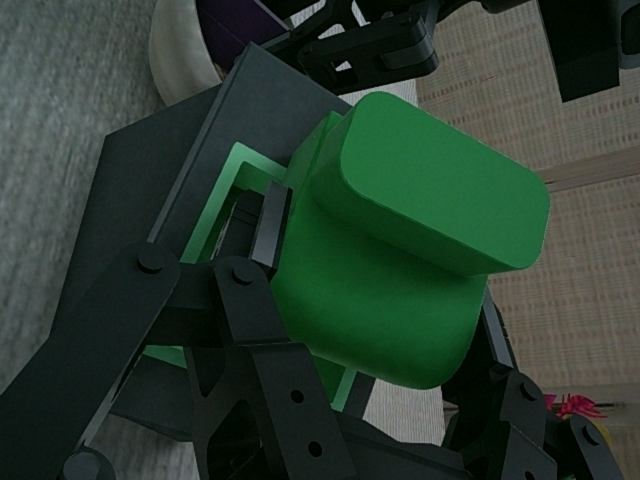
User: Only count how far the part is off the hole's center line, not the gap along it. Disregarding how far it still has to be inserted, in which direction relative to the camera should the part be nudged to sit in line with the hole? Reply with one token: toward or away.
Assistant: toward
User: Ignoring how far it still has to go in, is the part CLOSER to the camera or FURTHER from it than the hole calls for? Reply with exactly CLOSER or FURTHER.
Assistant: FURTHER
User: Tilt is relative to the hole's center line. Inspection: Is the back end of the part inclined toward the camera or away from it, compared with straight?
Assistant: The back end is inclined 5° toward the camera.
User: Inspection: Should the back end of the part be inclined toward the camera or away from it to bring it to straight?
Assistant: The back end should be inclined 5° away from the camera.
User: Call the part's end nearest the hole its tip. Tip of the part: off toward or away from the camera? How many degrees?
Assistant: Away, 5°
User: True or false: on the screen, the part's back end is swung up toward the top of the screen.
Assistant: True
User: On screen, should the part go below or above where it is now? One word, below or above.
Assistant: below
